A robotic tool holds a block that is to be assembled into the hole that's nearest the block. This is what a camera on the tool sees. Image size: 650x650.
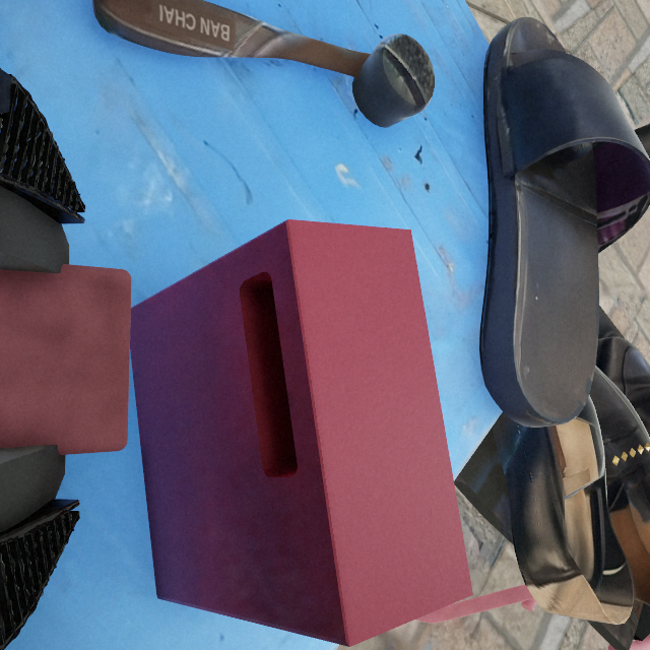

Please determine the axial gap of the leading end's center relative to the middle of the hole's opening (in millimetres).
28.5
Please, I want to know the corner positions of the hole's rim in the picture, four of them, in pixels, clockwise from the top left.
(238, 283), (270, 268), (298, 476), (263, 478)
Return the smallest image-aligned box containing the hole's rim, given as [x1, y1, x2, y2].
[238, 268, 298, 478]
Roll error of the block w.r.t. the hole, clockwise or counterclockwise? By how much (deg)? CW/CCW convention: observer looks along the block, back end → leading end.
9.2 degrees clockwise
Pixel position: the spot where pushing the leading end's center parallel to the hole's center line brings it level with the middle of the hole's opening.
(211, 354)
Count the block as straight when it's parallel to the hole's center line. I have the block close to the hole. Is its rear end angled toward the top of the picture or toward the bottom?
Top
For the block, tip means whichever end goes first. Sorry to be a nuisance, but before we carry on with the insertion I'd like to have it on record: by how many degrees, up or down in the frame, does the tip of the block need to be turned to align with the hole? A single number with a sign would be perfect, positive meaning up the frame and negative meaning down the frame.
+4.1°
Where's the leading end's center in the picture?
(125, 359)
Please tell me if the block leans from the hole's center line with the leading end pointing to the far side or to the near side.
near side
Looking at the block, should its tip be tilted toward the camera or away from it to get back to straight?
away
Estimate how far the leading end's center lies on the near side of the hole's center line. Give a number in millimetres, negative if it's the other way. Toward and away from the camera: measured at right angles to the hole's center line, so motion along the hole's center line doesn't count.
-30.8
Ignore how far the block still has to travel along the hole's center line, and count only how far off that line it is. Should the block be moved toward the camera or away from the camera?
toward the camera
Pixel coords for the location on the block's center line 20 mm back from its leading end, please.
(53, 358)
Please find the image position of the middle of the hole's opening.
(266, 374)
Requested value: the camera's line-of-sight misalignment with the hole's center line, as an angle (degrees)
56.4
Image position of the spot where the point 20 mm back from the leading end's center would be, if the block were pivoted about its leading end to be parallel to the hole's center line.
(55, 363)
